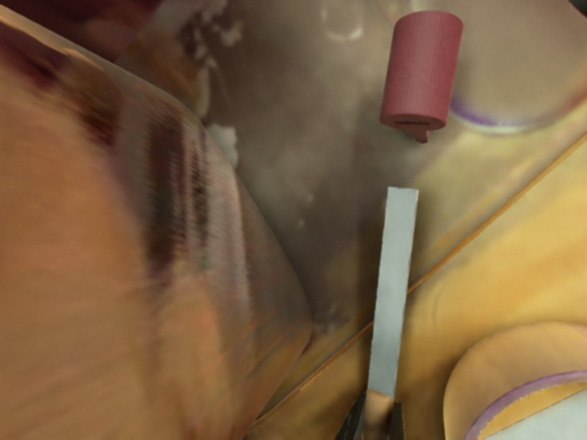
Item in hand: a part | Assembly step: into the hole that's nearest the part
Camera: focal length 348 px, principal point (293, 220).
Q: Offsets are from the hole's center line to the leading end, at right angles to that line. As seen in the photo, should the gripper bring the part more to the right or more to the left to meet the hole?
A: It should bring it more to the left.
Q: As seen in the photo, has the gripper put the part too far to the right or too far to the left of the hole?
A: It has put it too far to the right.
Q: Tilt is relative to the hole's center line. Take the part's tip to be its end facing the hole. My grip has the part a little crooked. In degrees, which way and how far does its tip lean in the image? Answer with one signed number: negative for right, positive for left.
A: 3°
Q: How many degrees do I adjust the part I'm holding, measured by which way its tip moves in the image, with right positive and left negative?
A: 3°
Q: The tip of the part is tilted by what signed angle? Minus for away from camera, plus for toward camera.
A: +9°
